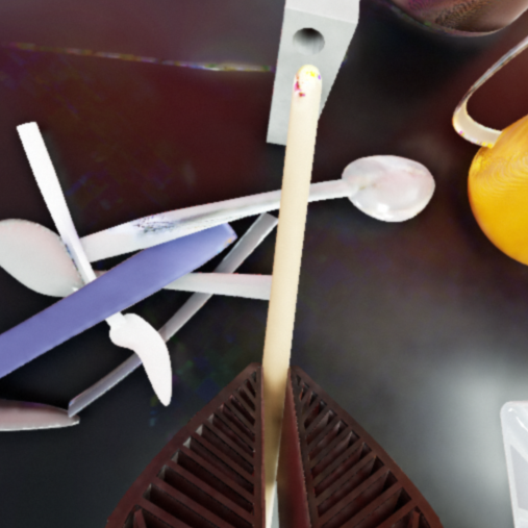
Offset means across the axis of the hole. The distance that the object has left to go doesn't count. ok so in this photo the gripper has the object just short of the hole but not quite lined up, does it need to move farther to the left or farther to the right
farther to the left
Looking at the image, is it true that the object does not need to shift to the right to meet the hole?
Yes
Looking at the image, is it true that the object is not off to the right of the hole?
No
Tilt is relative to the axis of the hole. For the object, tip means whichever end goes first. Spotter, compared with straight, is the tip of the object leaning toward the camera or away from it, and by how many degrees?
Toward the camera, 3°
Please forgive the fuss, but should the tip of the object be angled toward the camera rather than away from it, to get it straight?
No
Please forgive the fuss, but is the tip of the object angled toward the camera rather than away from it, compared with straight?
Yes
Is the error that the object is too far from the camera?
Yes
